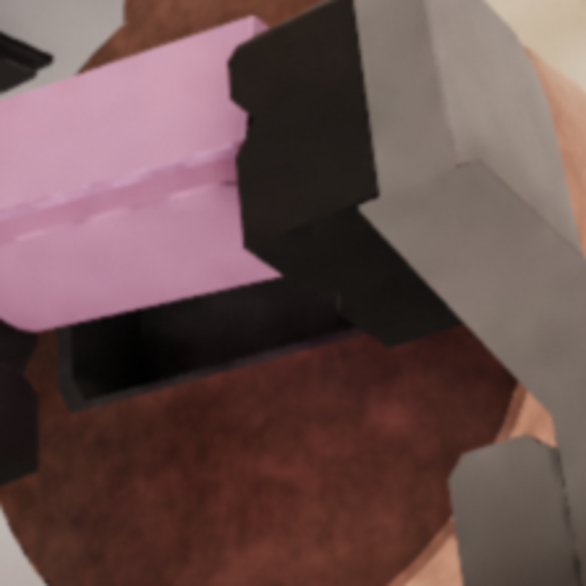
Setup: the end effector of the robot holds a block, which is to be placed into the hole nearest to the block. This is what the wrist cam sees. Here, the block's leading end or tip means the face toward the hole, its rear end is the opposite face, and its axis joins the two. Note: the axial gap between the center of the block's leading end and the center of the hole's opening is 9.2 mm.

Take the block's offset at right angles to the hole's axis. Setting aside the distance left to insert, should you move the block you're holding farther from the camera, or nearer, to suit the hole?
Farther

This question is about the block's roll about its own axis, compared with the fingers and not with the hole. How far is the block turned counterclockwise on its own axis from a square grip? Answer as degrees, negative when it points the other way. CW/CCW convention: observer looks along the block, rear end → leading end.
-9

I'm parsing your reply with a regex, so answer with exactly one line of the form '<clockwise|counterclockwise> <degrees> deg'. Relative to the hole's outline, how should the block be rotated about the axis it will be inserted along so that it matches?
counterclockwise 2 deg

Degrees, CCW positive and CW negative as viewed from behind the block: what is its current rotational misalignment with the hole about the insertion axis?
-2°

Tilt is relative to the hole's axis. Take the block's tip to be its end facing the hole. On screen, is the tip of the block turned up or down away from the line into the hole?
down

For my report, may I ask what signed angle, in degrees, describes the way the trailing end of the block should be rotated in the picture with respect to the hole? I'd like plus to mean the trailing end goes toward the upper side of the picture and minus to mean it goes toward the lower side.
-10°

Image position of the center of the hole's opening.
[217, 287]

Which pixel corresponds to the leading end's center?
[191, 237]

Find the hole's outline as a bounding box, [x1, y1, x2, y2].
[69, 157, 395, 404]

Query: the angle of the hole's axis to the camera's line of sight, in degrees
42 degrees

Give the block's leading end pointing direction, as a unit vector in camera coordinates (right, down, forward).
[0.60, 0.42, 0.69]

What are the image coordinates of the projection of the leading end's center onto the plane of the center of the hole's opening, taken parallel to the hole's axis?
[264, 264]

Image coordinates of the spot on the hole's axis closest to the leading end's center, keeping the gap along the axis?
[143, 262]

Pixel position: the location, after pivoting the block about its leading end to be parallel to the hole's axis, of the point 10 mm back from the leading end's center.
[103, 205]
